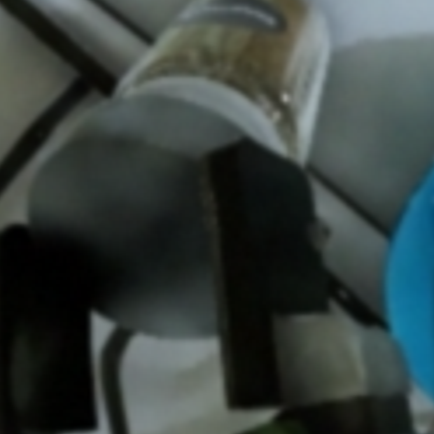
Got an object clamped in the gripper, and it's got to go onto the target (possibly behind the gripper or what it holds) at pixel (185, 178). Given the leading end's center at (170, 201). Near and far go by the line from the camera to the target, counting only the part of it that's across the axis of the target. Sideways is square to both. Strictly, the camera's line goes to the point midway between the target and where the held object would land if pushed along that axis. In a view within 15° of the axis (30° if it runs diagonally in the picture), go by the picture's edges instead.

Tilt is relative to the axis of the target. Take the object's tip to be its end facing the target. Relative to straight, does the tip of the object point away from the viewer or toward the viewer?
toward
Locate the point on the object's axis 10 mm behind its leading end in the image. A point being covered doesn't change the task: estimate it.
(152, 236)
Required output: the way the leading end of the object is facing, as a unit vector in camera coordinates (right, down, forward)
[0.32, -0.60, 0.73]
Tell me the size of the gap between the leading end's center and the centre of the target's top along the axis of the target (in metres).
0.009 m
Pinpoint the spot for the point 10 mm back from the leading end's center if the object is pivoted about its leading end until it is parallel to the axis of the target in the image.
(155, 229)
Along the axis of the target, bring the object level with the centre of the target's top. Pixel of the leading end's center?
(183, 177)
